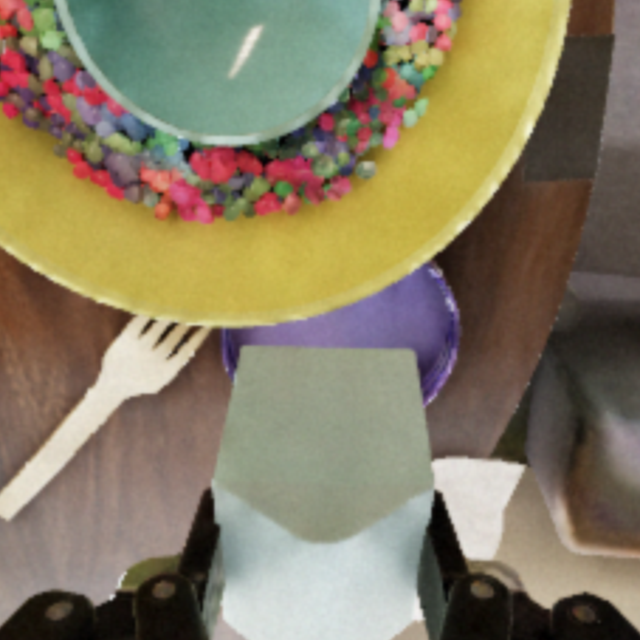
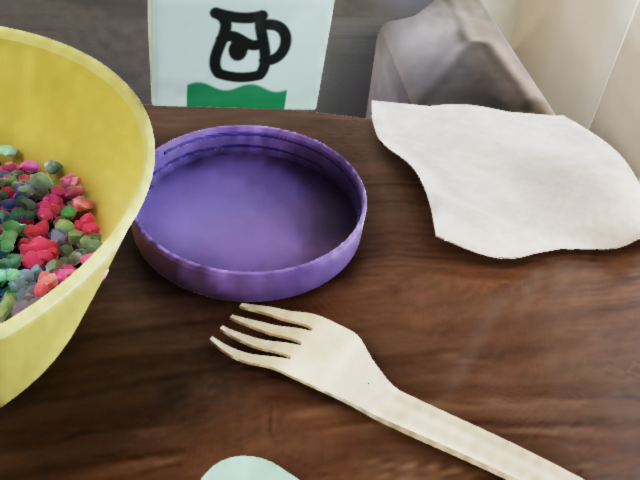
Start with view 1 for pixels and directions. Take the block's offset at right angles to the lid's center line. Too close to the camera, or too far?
Too close.
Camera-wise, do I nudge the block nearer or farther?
farther
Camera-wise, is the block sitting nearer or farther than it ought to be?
nearer
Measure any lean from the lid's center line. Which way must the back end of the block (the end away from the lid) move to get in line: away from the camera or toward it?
Toward it
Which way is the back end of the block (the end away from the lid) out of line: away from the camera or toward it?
Away from the camera
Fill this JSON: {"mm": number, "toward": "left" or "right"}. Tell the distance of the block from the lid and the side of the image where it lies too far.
{"mm": 6, "toward": "left"}
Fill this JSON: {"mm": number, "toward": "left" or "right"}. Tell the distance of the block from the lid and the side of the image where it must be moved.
{"mm": 6, "toward": "right"}
